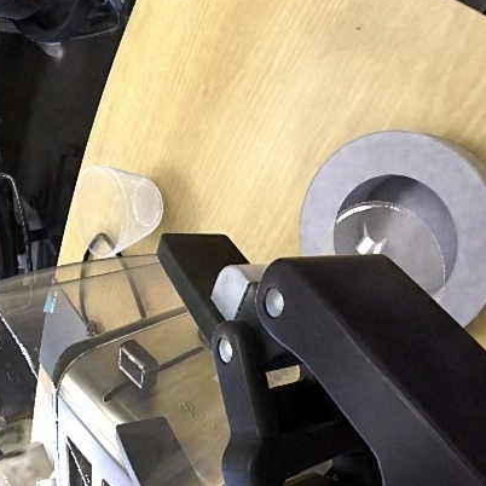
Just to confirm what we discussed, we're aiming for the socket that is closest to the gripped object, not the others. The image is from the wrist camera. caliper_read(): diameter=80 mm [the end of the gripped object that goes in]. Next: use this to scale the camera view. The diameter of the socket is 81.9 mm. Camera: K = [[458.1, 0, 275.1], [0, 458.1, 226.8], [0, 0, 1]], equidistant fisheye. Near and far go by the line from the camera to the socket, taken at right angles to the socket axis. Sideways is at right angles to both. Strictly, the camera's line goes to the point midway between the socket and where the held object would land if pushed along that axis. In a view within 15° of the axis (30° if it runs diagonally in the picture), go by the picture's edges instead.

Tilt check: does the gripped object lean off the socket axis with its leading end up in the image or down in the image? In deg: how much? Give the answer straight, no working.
Down, 1 degree
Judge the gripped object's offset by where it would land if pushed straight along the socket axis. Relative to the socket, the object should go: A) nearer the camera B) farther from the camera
A
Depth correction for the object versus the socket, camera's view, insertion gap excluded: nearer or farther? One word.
nearer
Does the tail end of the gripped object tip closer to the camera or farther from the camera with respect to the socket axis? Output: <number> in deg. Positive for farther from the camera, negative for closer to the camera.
1
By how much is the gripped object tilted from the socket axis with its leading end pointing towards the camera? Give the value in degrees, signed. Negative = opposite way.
1
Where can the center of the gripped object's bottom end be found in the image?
[378, 271]
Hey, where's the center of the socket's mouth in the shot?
[392, 242]
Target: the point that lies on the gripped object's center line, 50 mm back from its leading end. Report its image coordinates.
[335, 294]
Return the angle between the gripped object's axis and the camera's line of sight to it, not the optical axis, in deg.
27 degrees
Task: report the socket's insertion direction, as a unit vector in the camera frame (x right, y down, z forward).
[0.58, -0.14, 0.80]
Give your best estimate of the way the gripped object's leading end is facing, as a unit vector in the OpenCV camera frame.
[0.59, -0.13, 0.79]
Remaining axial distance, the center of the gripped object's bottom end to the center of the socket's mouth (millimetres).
23.5 mm
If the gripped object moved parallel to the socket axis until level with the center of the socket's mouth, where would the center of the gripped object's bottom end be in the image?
[392, 263]
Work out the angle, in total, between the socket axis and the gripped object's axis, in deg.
1 degree
